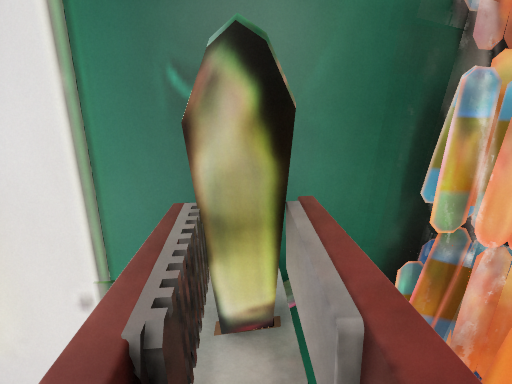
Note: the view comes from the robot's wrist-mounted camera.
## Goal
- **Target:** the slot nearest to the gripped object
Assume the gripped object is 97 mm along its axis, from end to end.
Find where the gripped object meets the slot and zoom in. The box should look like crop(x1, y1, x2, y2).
crop(110, 130, 350, 370)
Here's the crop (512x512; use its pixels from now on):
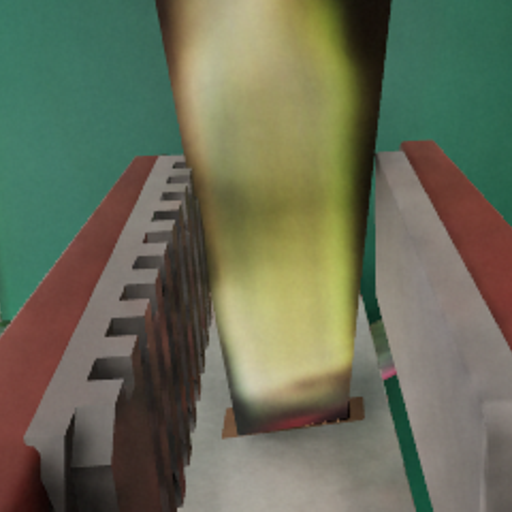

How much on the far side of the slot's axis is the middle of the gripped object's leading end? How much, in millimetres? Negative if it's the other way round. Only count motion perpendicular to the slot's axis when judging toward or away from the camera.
-3.9

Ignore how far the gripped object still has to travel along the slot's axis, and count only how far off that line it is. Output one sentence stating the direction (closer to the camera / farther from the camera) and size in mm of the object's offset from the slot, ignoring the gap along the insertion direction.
The object is 3.9 mm closer to the camera.

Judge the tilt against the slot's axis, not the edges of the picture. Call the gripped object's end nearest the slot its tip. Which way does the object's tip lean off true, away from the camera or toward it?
Away

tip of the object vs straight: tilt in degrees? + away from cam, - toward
+21.1°

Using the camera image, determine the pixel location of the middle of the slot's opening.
[294, 417]

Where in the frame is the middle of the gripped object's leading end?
[293, 417]

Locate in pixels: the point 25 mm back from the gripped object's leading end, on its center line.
[288, 334]

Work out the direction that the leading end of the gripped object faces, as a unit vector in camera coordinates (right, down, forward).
[0.01, 0.74, 0.67]

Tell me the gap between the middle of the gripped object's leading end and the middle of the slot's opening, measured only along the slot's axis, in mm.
3.7

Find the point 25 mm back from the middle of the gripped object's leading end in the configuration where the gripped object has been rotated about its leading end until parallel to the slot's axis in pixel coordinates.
[285, 287]

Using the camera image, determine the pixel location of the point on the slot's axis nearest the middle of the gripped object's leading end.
[293, 400]

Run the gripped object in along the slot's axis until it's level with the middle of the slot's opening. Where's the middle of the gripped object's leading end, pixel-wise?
[294, 434]

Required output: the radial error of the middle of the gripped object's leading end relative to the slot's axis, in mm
3.9
